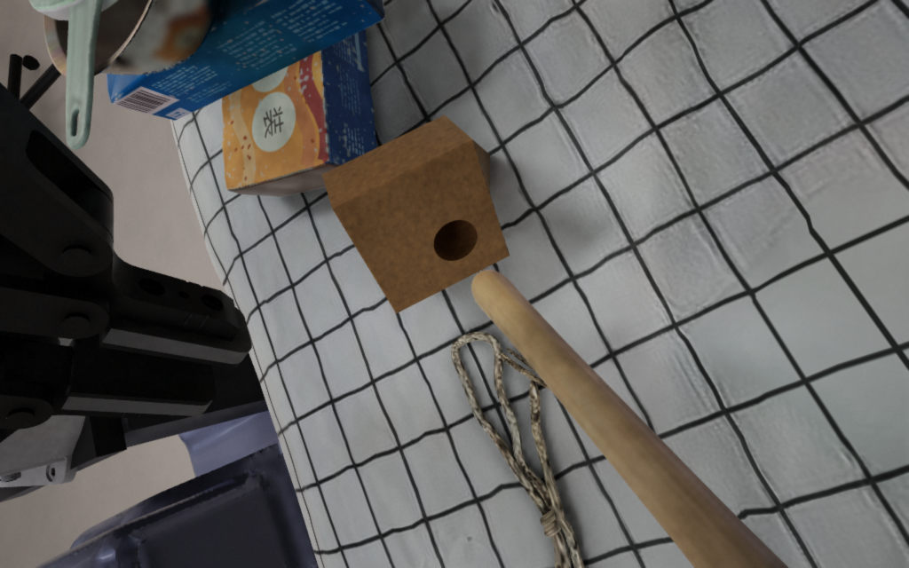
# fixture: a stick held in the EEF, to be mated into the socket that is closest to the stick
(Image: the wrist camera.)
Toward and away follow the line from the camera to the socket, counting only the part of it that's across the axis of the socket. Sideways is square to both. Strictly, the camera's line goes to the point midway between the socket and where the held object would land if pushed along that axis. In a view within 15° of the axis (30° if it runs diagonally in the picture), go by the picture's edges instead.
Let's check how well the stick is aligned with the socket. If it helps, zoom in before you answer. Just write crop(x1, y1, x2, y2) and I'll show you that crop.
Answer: crop(420, 180, 640, 400)
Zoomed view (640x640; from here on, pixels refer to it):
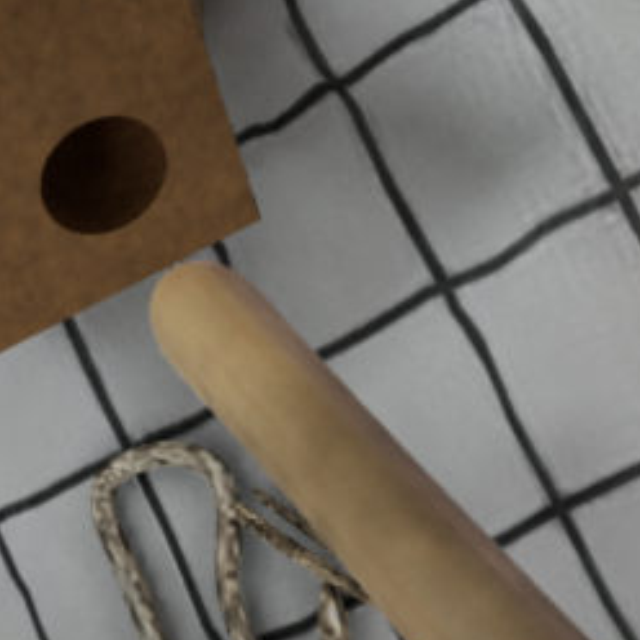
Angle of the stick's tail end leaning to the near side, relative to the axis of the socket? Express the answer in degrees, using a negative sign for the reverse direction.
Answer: 0.6
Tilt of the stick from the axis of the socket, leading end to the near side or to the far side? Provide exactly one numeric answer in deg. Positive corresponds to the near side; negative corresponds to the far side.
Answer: -0.6
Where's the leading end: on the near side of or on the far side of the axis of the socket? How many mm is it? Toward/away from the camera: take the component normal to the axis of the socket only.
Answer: far side, 6 mm
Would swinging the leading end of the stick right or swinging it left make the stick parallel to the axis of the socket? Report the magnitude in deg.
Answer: right, 4.7 deg
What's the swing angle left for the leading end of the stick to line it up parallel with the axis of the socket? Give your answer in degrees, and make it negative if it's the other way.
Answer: -4.7
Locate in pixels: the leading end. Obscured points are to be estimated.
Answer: [185, 294]
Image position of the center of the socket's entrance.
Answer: [104, 176]
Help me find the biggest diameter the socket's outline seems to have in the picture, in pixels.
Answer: 135 px
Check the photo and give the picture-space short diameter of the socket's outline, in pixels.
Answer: 109 px
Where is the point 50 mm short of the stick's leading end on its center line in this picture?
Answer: [358, 489]
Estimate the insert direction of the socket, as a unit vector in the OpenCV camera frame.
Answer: [-0.33, -0.56, 0.76]
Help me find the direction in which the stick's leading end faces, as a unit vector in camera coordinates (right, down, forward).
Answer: [-0.39, -0.50, 0.77]
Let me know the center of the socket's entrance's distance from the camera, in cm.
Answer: 22.8 cm
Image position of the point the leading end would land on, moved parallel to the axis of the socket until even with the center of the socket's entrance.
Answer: [119, 198]
